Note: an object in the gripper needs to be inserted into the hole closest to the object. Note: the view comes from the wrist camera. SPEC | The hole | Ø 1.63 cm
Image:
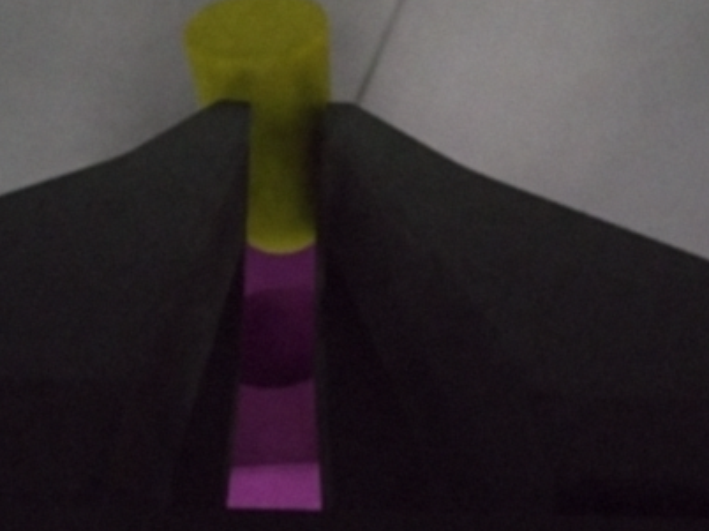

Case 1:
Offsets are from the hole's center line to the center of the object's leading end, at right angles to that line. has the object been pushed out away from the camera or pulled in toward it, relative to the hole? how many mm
pulled in toward the camera, 8.0 mm
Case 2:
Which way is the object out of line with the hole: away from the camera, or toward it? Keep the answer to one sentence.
It is out of line toward the camera.
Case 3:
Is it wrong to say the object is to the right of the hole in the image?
No
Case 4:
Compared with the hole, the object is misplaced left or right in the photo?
Right
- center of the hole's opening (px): (278, 335)
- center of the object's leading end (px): (286, 240)
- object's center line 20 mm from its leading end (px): (261, 67)
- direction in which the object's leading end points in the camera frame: [0.09, 0.82, 0.57]
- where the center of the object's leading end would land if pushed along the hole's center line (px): (308, 381)
